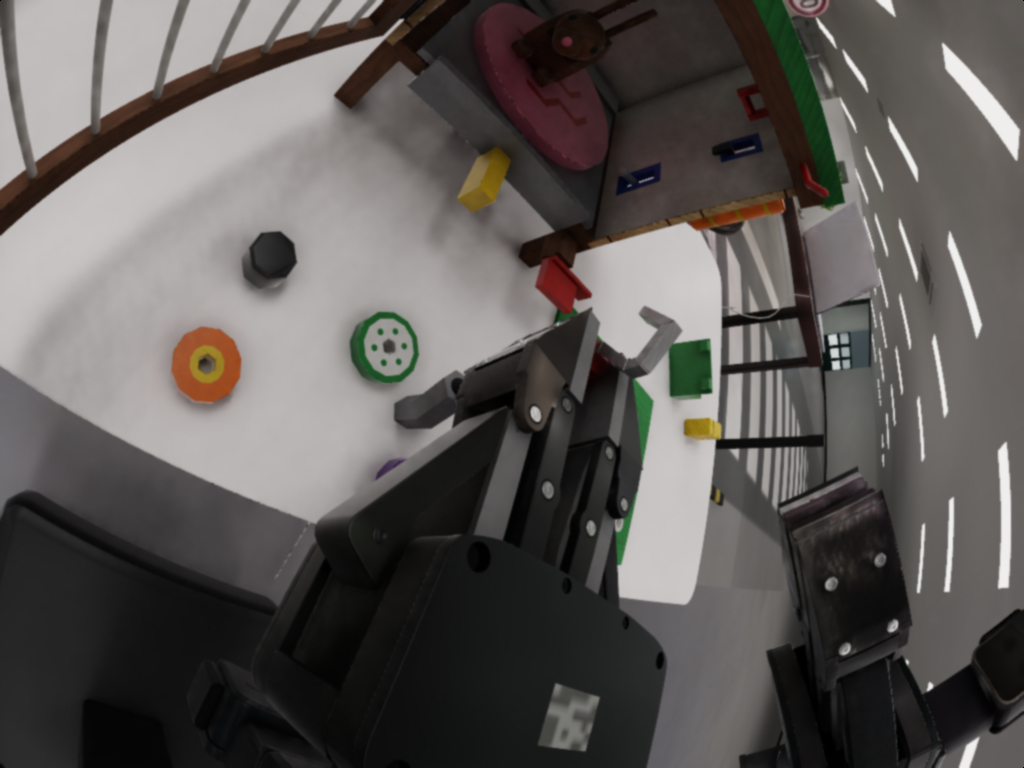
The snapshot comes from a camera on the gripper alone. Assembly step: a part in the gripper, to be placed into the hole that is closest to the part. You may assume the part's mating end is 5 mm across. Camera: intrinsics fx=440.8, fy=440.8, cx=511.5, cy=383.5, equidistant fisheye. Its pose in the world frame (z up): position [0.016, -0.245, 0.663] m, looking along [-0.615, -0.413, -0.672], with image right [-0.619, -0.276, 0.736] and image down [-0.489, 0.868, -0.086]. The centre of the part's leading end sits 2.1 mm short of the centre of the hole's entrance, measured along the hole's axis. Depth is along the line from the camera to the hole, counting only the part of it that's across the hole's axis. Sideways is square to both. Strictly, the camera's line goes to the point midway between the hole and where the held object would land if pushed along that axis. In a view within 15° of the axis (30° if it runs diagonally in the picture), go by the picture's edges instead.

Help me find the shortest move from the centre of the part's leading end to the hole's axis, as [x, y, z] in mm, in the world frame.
[-1.9, -9.6, -2.6]

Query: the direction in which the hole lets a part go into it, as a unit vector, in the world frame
[-0.18, 0.29, -0.94]

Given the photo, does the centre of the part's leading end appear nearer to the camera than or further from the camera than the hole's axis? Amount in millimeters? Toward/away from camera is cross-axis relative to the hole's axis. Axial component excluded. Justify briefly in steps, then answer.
Leading end at (457, 402), hole at (460, 388)
Gap along the axis ≈ 2.1 mm
Pushed straight in, it lands at (454, 404)
Its miss has a component of 14.2 px nearer to the camera
Scale that way ≈ 1.57 px/mm
Offset = 14.2 / 1.57 = 9.0 mm
Answer: 9.0 mm nearer

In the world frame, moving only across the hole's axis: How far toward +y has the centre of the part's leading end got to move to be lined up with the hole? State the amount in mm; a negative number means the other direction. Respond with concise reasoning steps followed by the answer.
Move toward the bottom of the picture ≈ -4.5 mm, along [-0.78, 0.54, 0.31]
Move further from the camera ≈ 9.1 mm, along [-0.60, -0.79, -0.13]
y: -4.5 × 0.54 + 9.1 × -0.79 = -9.6 mm
Answer: -9.6

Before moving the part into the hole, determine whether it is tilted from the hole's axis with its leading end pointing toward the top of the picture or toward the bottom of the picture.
Up

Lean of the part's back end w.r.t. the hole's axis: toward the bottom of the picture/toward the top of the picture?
Down

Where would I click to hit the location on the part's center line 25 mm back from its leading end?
(496, 389)

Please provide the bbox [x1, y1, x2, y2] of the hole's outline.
[451, 377, 469, 398]

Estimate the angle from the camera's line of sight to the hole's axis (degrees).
46

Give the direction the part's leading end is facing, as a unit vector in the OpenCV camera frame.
[-0.71, 0.25, 0.66]

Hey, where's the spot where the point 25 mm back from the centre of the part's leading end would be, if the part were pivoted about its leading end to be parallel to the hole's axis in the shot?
(493, 378)
